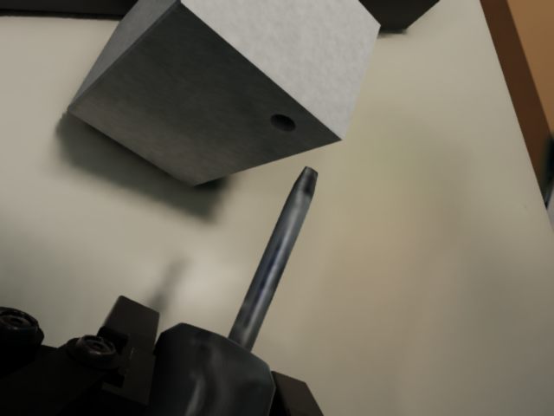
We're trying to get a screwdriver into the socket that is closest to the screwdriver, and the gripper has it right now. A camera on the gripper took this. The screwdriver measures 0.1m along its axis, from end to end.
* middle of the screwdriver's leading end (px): [311, 170]
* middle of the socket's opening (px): [283, 123]
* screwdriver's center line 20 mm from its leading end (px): [277, 251]
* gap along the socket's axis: 11 mm
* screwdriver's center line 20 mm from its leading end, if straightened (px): [283, 253]
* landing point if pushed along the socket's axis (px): [326, 128]
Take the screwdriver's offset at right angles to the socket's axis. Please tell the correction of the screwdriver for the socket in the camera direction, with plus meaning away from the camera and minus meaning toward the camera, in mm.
+4 mm
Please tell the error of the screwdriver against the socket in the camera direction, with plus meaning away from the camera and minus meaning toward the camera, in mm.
-4 mm
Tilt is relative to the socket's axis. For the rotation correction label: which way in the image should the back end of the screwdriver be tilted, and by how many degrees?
Right, 4°
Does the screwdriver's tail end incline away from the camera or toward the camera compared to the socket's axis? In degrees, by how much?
0 degrees
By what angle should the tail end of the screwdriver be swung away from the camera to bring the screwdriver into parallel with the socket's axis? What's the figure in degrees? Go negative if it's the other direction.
0
